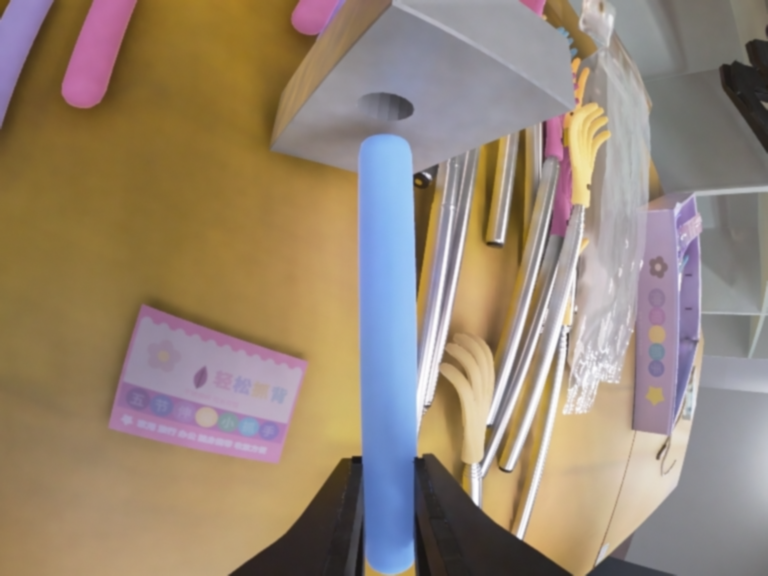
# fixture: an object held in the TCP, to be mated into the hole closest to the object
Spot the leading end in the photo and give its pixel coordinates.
(384, 143)
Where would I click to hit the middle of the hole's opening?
(385, 107)
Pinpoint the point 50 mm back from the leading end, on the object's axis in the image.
(388, 352)
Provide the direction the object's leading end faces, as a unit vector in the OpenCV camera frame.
[-0.01, -1.00, 0.07]
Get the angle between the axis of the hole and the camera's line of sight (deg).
60.0°
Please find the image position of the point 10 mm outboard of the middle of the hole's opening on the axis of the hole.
(380, 144)
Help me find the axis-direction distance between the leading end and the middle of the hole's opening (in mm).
6.4 mm
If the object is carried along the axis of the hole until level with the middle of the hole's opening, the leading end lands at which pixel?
(387, 120)
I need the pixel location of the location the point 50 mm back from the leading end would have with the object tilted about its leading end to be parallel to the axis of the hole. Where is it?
(361, 351)
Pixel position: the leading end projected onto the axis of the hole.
(382, 131)
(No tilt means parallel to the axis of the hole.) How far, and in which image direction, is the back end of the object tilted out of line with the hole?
7.0° to the right
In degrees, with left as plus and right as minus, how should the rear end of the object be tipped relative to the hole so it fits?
+7.0°
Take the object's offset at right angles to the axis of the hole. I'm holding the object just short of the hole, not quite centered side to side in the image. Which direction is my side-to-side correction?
Leftward.
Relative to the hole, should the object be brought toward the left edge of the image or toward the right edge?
It should be brought toward the left edge.
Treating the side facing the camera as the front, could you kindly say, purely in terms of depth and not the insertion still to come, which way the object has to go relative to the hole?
Toward the front
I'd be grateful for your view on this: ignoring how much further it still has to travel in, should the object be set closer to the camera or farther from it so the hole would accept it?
closer
